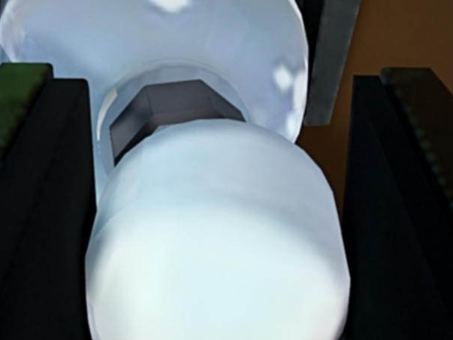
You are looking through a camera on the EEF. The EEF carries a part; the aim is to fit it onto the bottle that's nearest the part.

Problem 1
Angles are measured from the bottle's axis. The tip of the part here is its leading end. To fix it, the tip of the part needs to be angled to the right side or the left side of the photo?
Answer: It needs to be angled to the left side.

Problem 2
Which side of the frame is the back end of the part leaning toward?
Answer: Left

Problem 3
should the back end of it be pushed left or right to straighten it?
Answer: right

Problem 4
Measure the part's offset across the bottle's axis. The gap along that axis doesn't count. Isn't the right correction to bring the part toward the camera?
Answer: No

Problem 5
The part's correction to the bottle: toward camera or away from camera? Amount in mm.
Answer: Away from camera, 4.6 mm.
